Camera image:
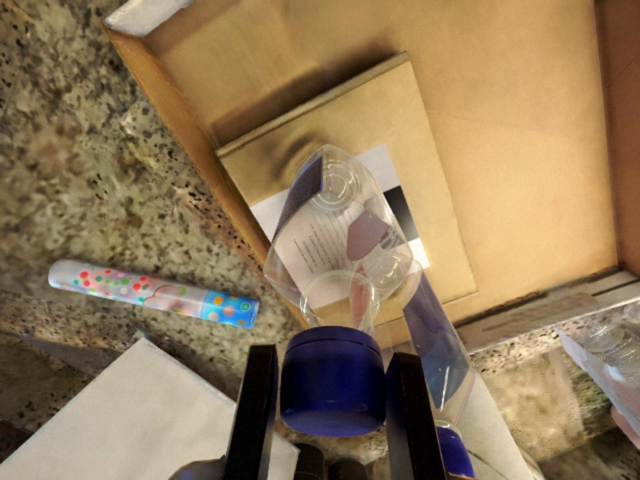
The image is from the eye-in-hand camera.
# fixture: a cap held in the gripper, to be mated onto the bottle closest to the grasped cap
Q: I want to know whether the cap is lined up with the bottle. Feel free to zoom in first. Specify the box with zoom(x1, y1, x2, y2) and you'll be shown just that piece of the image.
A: zoom(220, 230, 440, 450)
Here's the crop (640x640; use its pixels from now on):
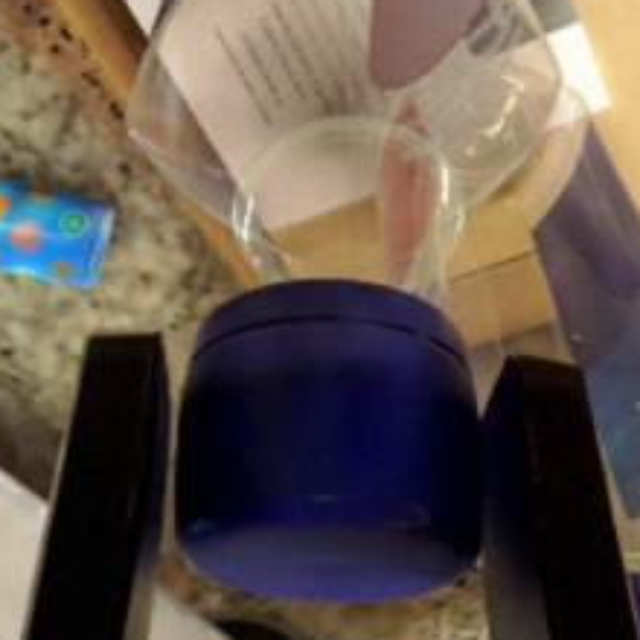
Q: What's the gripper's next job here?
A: Tilt the cap's rear end 17° toward the viewer, pivoting on its leading end. Move the cap 3 mm to the right and 4 mm away from the viewer. Then slide it straight on.
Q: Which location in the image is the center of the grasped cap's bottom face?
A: (328, 345)
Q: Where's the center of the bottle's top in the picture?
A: (353, 317)
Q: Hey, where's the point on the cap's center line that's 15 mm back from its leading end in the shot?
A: (327, 489)
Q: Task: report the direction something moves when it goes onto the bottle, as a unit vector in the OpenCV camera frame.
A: [0.02, -0.45, 0.89]
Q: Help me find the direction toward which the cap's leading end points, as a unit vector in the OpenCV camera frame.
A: [0.03, -0.70, 0.71]
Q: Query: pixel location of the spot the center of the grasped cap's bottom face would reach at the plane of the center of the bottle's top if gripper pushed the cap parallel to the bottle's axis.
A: (327, 296)
